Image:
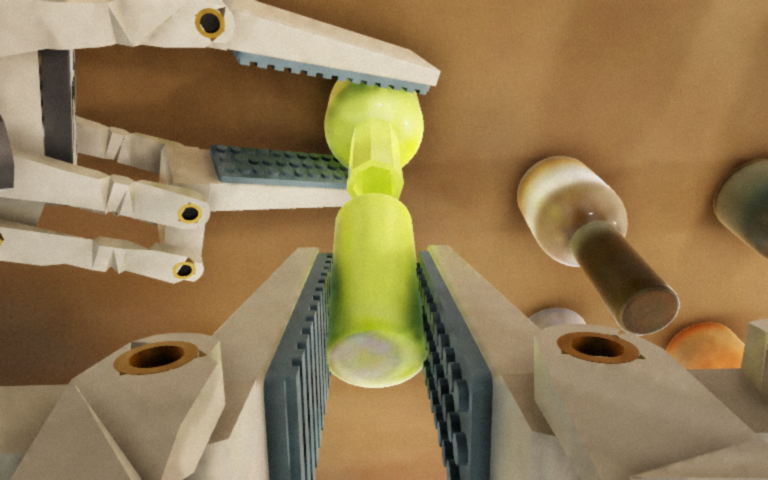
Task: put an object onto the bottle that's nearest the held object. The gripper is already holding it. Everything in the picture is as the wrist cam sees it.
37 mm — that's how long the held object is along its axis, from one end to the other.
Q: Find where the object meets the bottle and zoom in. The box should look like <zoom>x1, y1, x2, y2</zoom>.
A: <zoom>260, 100, 530, 370</zoom>
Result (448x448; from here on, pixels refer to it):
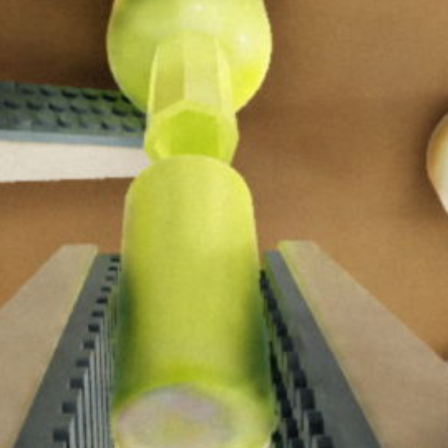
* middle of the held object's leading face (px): (188, 203)
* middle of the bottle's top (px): (190, 143)
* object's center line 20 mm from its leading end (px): (190, 311)
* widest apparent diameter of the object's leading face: 126 px
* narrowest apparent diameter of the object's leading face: 98 px
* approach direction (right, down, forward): [-0.03, -0.49, 0.87]
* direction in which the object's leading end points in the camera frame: [-0.03, -0.65, 0.76]
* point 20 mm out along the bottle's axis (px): (193, 212)
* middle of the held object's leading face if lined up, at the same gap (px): (191, 162)
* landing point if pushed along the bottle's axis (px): (188, 182)
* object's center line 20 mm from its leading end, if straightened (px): (190, 285)
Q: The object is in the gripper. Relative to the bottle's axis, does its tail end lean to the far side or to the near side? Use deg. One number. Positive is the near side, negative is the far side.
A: -11
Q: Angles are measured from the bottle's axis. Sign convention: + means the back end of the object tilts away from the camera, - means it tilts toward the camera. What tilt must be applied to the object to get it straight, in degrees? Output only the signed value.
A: -11
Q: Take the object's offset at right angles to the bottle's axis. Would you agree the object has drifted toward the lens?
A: No
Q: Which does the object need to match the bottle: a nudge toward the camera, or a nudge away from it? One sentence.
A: It needs a nudge toward the camera.
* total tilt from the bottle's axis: 11°
